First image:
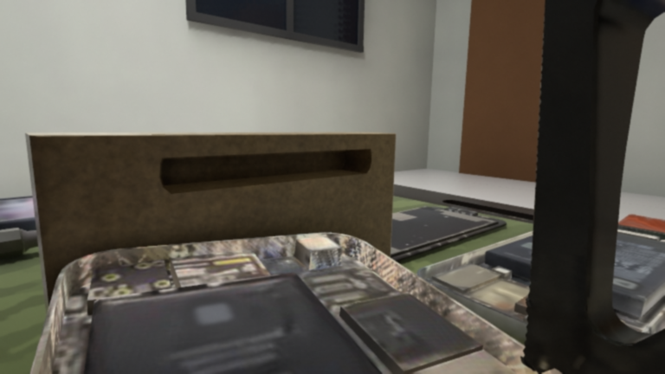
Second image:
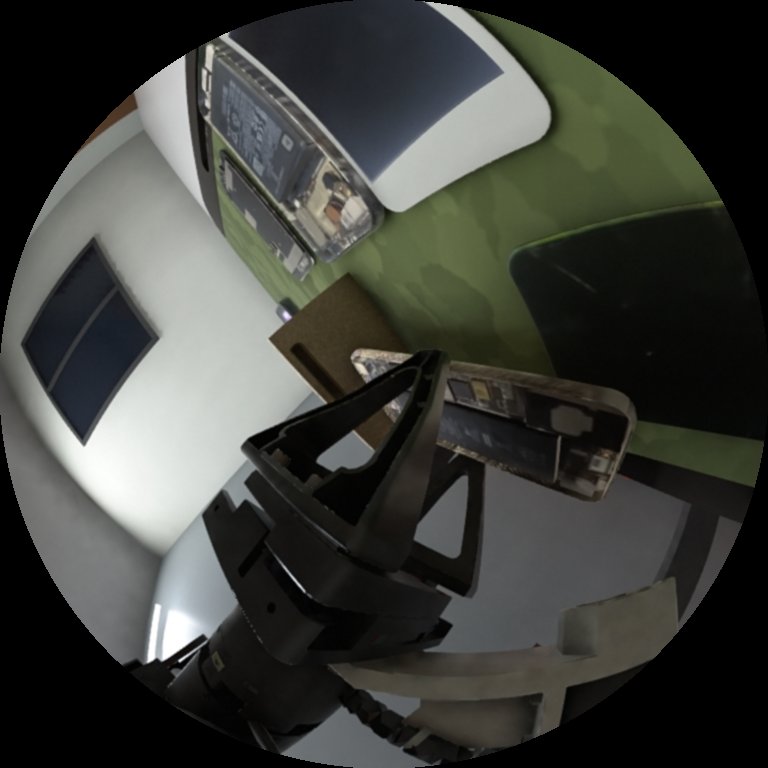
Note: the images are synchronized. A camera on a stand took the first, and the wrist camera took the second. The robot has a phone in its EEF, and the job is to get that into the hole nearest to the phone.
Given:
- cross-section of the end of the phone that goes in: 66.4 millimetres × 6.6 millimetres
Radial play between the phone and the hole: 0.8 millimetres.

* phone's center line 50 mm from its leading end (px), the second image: (436, 409)
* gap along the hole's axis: 6.0 mm
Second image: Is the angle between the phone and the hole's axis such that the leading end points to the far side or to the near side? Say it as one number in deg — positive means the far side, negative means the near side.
-12.9
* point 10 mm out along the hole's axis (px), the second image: (335, 387)
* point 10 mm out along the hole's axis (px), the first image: (309, 170)
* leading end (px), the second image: (375, 389)
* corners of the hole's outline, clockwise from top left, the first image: (158, 158), (371, 148), (371, 173), (160, 195)
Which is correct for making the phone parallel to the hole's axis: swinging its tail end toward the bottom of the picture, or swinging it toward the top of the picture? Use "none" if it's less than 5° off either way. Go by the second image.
none
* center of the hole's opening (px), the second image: (331, 385)
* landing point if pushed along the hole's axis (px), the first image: (220, 244)
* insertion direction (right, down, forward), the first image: [-0.66, -0.14, 0.74]
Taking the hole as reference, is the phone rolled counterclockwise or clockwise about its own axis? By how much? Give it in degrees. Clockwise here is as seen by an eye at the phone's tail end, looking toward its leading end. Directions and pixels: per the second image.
clockwise, 2.7°
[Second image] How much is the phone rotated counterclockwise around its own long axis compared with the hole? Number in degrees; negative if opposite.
-2.7
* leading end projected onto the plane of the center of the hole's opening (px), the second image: (371, 388)
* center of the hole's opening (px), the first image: (287, 167)
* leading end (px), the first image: (231, 250)
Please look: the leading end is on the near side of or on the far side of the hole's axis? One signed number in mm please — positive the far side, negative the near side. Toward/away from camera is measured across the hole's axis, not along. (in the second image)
+26.6
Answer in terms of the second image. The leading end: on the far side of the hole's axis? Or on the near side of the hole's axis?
far side
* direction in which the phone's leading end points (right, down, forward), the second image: [-0.63, -0.18, 0.76]
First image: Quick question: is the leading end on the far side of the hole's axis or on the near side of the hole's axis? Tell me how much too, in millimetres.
near side, 11.6 mm
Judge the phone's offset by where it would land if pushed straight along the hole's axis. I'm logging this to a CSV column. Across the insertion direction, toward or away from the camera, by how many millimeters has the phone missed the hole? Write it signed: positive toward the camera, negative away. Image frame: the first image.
11.6
